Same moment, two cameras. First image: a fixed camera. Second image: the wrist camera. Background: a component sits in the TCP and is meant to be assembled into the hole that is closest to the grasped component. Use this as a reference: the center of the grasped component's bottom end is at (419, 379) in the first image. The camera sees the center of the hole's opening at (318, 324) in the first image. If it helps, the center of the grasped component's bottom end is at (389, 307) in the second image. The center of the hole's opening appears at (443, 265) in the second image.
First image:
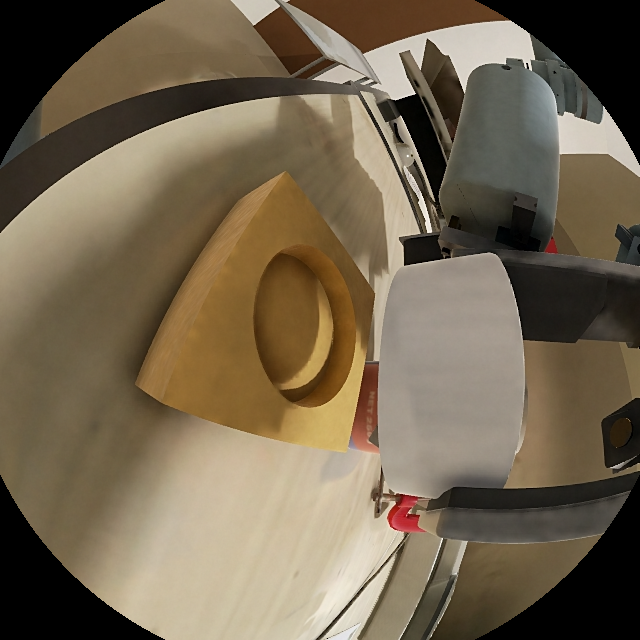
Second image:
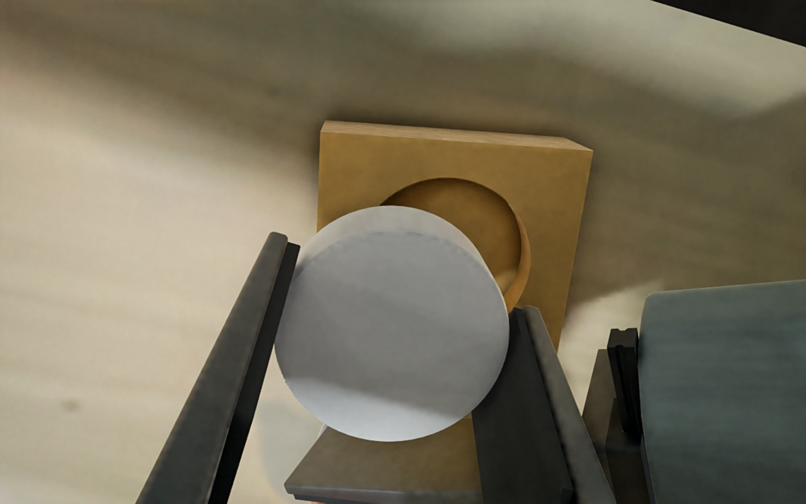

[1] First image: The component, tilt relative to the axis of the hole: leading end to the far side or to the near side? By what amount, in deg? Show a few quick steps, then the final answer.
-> Leading end at (419, 379)
10 mm back along its center line: (461, 378)
If it were straight, that would be at (461, 378)
The difference has a component of 0.0 px to the near side
At about 0.67 px/mm, that's 0.0 / 0.67 = 0.0 mm
Its tail end leans asin(0.0 / 10) = 0° that way
So: 0°
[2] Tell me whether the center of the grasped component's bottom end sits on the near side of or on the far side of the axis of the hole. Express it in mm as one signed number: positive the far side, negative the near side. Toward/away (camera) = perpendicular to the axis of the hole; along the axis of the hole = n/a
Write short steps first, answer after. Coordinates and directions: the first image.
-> The first image: leading end at (419, 379), hole at (318, 324)
The second image: leading end at (389, 307), hole at (443, 265)
Let g be the gap along the axis, d the offset away from the first image's camera, and s the offset downward in the first image
s ≈ 16.3 mm
In the first image it looks 22.4 mm out along the axis: 0.81 g + 0.58 d - 0.07 s = 22.4
In the second image it looks 5.1 mm out along the axis: 0.36 g + 0.93 d + 0.01 s = 5.1
Solving: g = 34.9 mm, d = -8.2 mm
So: -8.2
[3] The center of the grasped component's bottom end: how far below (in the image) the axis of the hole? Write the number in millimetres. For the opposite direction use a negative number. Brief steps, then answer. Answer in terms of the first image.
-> Leading end at (419, 379), hole at (318, 324)
Gap along the axis ≈ 35.0 mm
Pushed straight in, it lands at (303, 376)
Its miss has a component of 51.1 px toward the bottom of the picture
Scale that way ≈ 3.15 px/mm
Offset = 51.1 / 3.15 = 16.2 mm
So: 16.2
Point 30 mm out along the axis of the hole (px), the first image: (406, 315)
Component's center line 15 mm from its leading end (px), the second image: (392, 333)
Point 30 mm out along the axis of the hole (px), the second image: (458, 304)
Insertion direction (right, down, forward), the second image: [-0.07, -0.32, 0.94]
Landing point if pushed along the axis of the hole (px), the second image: (384, 260)
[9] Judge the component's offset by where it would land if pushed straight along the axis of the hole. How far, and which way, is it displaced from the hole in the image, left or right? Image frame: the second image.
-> 17.2 mm left
